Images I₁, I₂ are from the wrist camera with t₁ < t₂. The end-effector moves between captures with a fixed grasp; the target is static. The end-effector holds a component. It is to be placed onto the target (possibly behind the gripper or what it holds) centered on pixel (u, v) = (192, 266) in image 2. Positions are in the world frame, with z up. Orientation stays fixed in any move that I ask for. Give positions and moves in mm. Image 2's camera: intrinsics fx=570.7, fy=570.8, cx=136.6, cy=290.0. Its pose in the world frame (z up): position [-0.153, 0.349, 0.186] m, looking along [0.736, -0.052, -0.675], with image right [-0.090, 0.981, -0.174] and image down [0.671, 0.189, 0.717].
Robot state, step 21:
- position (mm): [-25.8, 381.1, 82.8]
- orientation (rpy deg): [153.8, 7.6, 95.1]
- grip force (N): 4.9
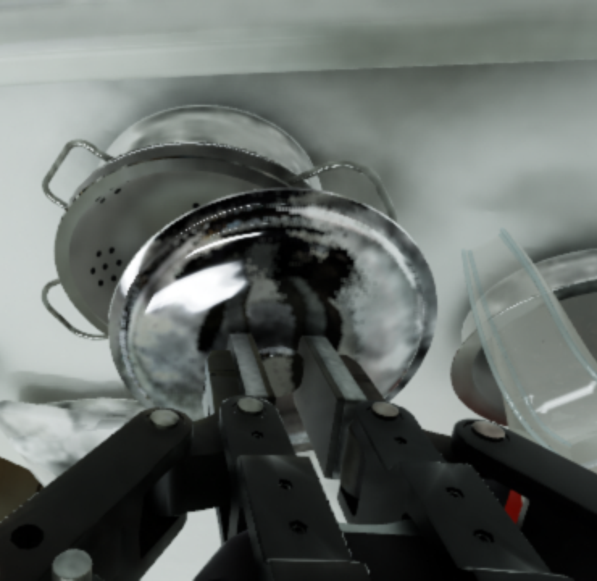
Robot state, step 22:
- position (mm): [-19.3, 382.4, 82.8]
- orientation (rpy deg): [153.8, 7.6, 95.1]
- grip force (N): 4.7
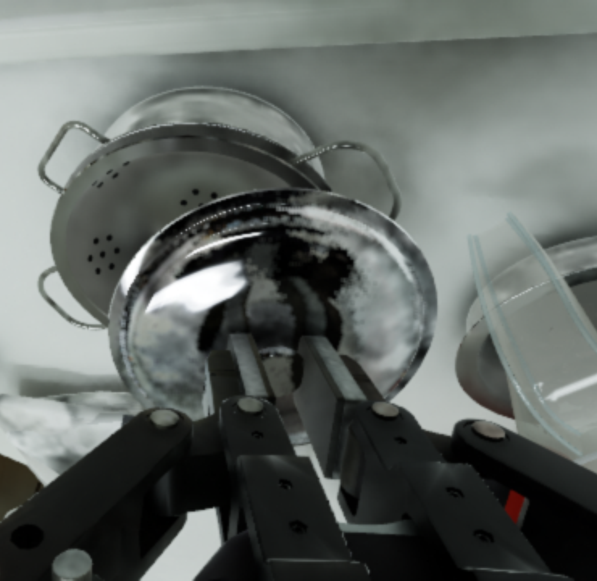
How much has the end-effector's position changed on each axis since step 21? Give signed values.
[6.5, 1.3, 0.0]
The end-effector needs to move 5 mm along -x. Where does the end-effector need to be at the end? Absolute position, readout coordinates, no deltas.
[-24.3, 382.4, 82.8]
